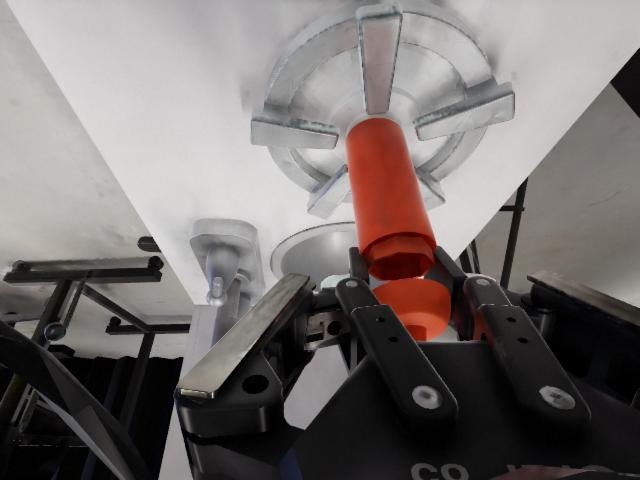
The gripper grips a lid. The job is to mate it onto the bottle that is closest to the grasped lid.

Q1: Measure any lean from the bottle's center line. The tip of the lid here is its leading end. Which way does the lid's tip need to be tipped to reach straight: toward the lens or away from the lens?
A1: Toward the lens, by 7.5°.
